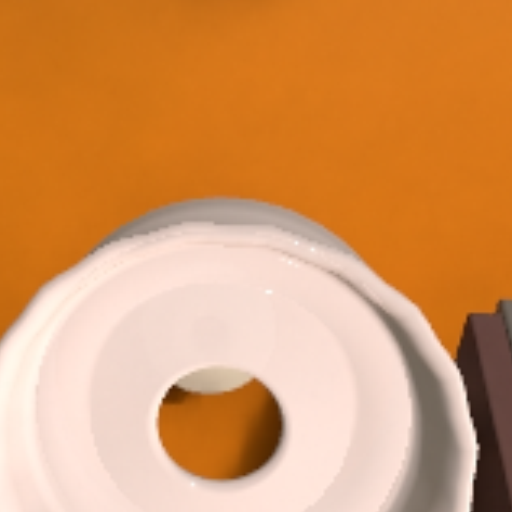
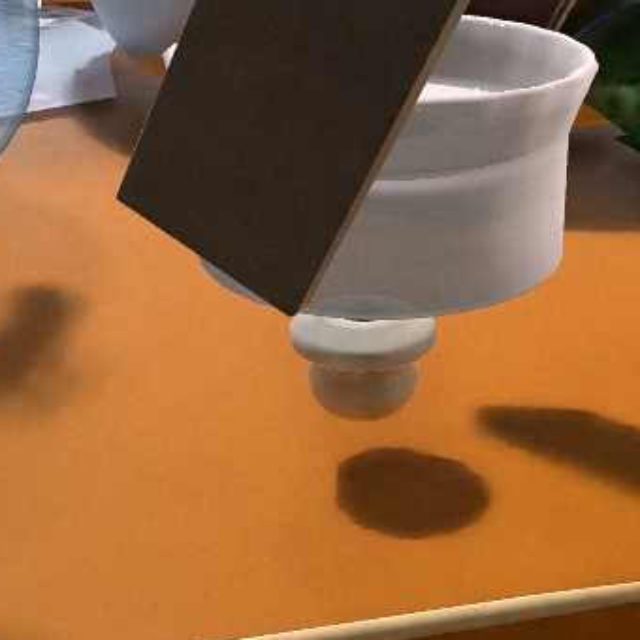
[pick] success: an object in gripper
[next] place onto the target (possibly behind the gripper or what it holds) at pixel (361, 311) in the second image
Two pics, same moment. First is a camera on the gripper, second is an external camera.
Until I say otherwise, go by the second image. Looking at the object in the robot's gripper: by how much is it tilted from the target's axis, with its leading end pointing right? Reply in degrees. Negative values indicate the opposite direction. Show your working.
Leading end at [381, 245]
10 mm back along its center line: [382, 163]
If it were straight, that would be at [381, 162]
The difference has a component of 0.5 px right
At about 8.84 px/mm, that's 0.5 / 8.84 = 0.1 mm
Its back end leans asin(0.1 / 10) = 1° that way, so its leading end points left
Final answer: -1
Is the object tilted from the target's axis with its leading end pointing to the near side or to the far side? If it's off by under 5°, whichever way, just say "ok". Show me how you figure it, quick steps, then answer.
Leading end at [381, 245]
10 mm back along its center line: [382, 163]
If it were straight, that would be at [381, 162]
The difference has a component of 0.5 px to the near side
At about 2.46 px/mm, that's 0.5 / 2.46 = 0.2 mm
Its back end leans asin(0.2 / 10) = 1° that way, so its leading end points to the far side
Final answer: ok
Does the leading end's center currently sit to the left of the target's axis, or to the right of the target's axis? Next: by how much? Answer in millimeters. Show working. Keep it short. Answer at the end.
Leading end at [381, 245], target at [361, 311]
Gap along the axis ≈ 7.8 mm
Pushed straight on, it lands at [381, 308]
Its miss has a component of 20.3 px right
Scale that way ≈ 8.56 px/mm
Offset = 20.3 / 8.56 = 2.4 mm
Final answer: Right, 2.4 mm
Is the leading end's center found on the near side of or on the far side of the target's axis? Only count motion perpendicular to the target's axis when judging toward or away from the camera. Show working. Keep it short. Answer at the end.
The second image: leading end at [381, 245], target at [361, 311]
The first image: leading end at [220, 372], target at [208, 333]
Let g be the gap along the axis, d the offset away from the second image's camera, and s the offset to the right in the second image
s ≈ 2.4 mm
In the second image it looks 7.5 mm out along the axis: 0.92 g + 0.39 d = 7.5
In the first image it looks 1.7 mm across the axis (right is positive): 0.92 d + 0.39 s = 1.7
Solving: g = 7.8 mm, d = 0.8 mm
Final answer: Far side
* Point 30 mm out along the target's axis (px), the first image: [204, 442]
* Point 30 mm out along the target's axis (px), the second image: [360, 58]
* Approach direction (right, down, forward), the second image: [-0.02, 0.96, 0.28]
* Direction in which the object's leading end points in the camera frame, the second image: [-0.02, 0.95, 0.30]
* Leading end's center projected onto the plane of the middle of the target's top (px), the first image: [220, 348]
